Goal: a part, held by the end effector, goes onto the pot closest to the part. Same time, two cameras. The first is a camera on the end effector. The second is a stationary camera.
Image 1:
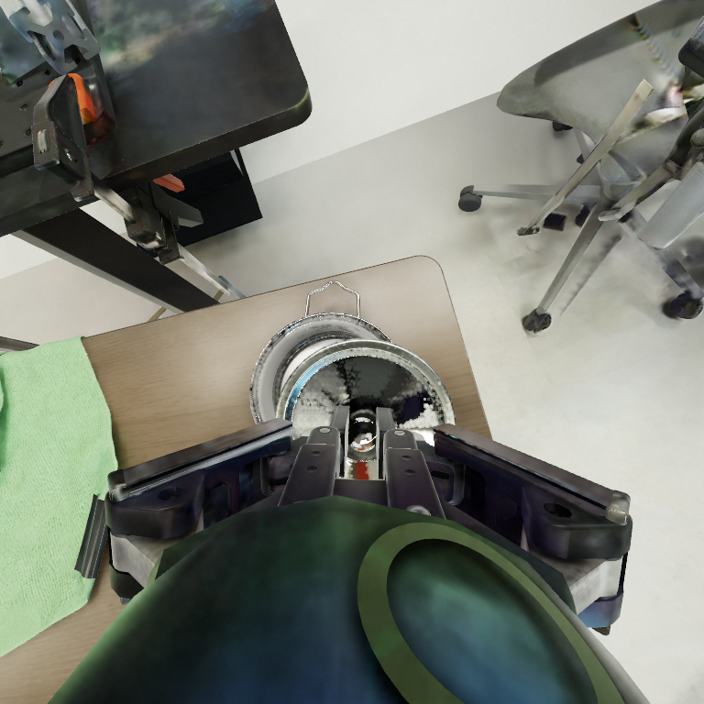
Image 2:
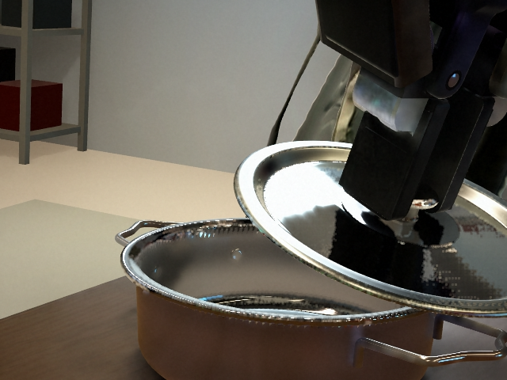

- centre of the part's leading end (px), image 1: [363, 427]
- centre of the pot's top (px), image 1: [328, 390]
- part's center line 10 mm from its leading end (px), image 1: [362, 433]
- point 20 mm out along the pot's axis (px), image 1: [322, 388]
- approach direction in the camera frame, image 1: [0.08, 0.17, 0.98]
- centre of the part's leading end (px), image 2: [396, 225]
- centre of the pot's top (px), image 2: [289, 260]
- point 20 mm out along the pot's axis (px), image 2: [294, 195]
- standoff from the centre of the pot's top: 12.6 mm
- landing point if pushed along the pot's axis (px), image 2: [392, 266]
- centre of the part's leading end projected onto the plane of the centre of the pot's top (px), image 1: [364, 426]

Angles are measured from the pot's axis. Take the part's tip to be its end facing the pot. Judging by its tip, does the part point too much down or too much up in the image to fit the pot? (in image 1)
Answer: up

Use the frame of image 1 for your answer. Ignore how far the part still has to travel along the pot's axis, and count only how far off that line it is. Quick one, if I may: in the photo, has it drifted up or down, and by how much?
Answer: Down, 21.3 mm

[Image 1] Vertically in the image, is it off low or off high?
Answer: Low

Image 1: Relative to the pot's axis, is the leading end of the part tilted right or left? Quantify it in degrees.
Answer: 1° right

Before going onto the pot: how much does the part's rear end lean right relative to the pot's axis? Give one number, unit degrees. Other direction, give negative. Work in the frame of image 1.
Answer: -1
